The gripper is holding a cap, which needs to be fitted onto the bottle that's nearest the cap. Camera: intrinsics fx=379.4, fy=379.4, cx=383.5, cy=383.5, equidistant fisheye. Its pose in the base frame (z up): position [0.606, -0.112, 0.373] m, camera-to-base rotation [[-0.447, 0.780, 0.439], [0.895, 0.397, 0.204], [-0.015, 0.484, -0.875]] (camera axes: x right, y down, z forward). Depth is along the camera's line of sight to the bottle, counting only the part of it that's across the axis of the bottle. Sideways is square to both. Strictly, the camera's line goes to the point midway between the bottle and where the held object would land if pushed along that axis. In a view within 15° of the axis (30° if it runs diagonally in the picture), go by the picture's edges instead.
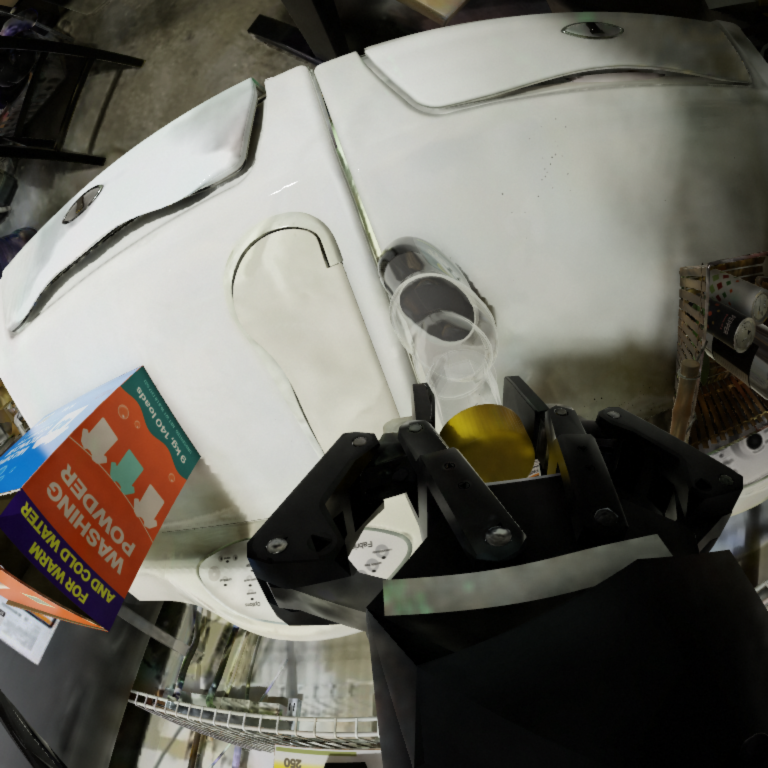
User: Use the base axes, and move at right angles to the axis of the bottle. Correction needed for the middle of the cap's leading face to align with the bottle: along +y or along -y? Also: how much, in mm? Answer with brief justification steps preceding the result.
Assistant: Move right ≈ -0.3 mm, along [-0.75, 0.66, 0.00]
Move to the far side ≈ -6.3 mm, along [0.66, 0.75, 0.00]
y: -0.3 × 0.66 + -6.3 × 0.75 = -4.9 mm
Answer: -y, 4.9 mm

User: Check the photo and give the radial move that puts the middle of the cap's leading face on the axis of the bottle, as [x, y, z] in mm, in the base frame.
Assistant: [-4.0, -4.9, 0.0]

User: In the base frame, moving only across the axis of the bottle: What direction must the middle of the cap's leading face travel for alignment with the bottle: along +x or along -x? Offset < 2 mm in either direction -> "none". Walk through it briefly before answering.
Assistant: Move right ≈ -0.3 mm, along [-0.75, 0.66, 0.00]
Move to the far side ≈ -6.3 mm, along [0.66, 0.75, 0.00]
x: -0.3 × -0.75 + -6.3 × 0.66 = -3.9 mm
Answer: -x

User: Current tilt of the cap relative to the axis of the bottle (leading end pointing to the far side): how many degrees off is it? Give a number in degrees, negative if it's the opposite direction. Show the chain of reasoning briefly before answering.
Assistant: Leading end at (480, 440)
10 mm back along its center line: (486, 457)
If it were straight, that would be at (486, 457)
The difference has a component of 0.8 px to the far side
At about 2.0 px/mm, that's 0.8 / 2.0 = 0.4 mm
Its tail end leans asin(0.4 / 10) = 2° that way, so its leading end points to the near side
Answer: -2

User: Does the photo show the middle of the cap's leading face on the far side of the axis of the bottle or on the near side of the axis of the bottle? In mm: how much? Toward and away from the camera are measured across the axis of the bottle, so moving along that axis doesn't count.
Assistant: Far side, 6.3 mm

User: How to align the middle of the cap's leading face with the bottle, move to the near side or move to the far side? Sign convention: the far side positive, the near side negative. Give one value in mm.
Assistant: -6.3

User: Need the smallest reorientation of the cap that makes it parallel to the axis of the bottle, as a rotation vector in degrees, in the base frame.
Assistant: [3, -1, 0]
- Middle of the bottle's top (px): (468, 404)
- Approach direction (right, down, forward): [0.02, -0.48, 0.88]
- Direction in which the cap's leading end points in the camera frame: [-0.02, -0.51, 0.86]
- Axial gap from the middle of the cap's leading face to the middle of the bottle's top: 17.4 mm
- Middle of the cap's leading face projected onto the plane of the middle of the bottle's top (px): (472, 415)
